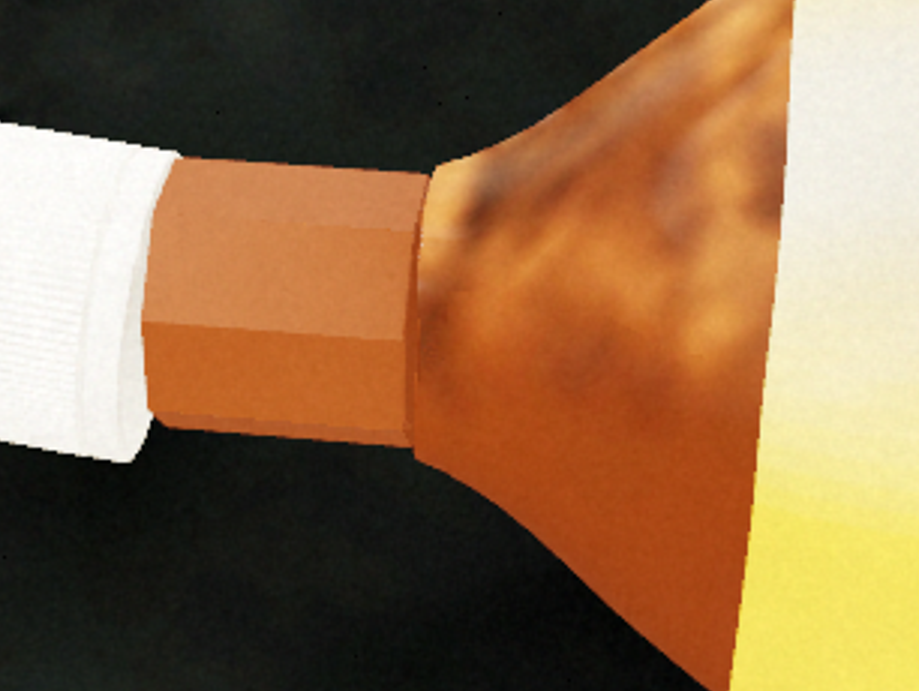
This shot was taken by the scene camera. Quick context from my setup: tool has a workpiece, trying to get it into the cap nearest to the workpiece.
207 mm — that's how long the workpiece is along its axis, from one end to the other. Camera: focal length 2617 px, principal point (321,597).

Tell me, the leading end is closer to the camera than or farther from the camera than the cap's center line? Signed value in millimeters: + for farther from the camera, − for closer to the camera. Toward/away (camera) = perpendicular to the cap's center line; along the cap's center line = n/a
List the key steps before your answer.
Leading end at (170,294), cap at (153,309)
Gap along the axis ≈ 4.2 mm
Pushed straight in, it lands at (123,285)
Its miss has a component of 33.7 px closer to the camera
Scale that way ≈ 1.87 px/mm
Offset = 33.7 / 1.87 = 18.0 mm
Answer: -18.0
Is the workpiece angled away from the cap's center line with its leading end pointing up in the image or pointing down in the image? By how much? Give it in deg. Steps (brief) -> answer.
Leading end at (170,294)
50 mm back along its center line: (756,337)
If it were straight, that would be at (747,394)
The difference has a component of 57.1 px up in the image
At about 11.98 px/mm, that's 57.1 / 11.98 = 4.8 mm
Its back end leans asin(4.8 / 50) = 6° that way, so its leading end points down in the image
Answer: Down, 6°
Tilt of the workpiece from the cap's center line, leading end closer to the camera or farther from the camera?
Farther
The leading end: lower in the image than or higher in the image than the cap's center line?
Higher
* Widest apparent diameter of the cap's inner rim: 268 px
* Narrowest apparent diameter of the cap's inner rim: 43 px
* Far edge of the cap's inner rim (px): (173,312)
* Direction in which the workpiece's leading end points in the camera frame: [-0.99, -0.09, 0.14]
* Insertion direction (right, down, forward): [-0.98, -0.18, 0.08]
